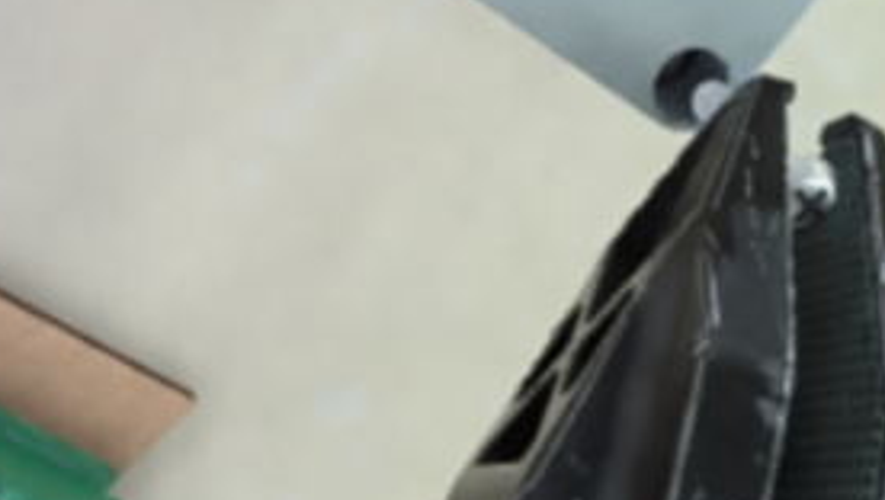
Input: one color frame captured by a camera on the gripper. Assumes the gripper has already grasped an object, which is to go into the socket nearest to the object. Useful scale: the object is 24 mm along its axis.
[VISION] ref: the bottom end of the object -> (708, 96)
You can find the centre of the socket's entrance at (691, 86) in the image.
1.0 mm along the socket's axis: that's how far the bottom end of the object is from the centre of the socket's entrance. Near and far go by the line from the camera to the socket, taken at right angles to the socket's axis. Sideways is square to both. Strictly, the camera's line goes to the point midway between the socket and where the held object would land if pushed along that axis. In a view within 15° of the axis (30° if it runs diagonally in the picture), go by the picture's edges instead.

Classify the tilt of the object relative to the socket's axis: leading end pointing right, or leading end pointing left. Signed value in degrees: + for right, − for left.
0.6
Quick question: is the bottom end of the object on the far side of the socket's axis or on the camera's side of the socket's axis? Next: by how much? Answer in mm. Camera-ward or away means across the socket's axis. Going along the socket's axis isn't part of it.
Far side, 1.7 mm
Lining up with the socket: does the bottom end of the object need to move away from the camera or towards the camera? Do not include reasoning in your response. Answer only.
Towards
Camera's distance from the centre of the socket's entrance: 12.9 cm
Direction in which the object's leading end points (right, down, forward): [-0.38, -0.38, 0.84]
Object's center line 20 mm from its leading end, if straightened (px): (792, 182)
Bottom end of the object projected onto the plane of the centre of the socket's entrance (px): (704, 92)
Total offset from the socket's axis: 1.7 mm
